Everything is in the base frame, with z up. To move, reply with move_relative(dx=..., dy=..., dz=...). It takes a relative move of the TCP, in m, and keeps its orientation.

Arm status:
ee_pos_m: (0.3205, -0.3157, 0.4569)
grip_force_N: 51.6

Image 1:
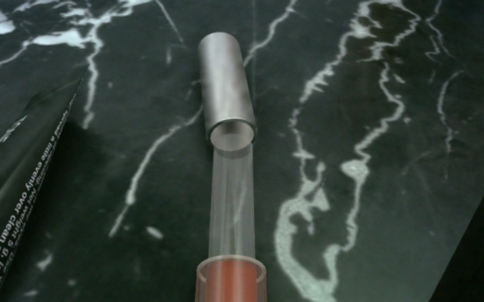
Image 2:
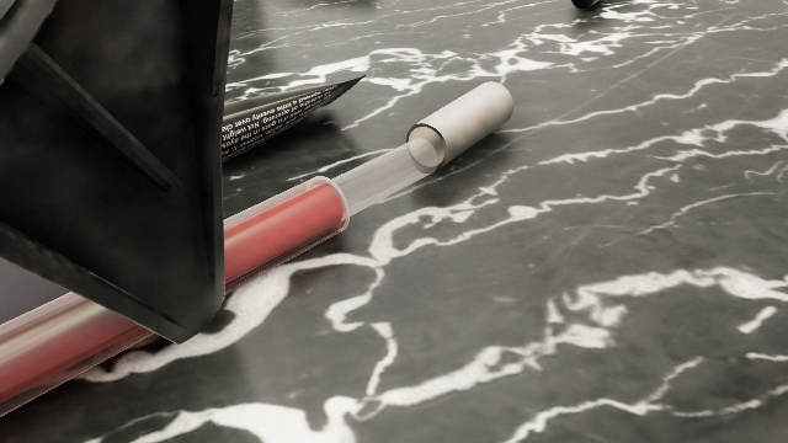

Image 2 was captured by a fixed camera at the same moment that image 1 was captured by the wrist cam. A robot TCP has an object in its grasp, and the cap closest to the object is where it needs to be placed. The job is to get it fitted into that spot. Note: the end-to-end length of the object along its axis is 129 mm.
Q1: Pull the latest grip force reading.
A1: 51.6 N
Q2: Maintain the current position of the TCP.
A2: move_relative(dx=0.0000, dy=0.0000, dz=0.0000)
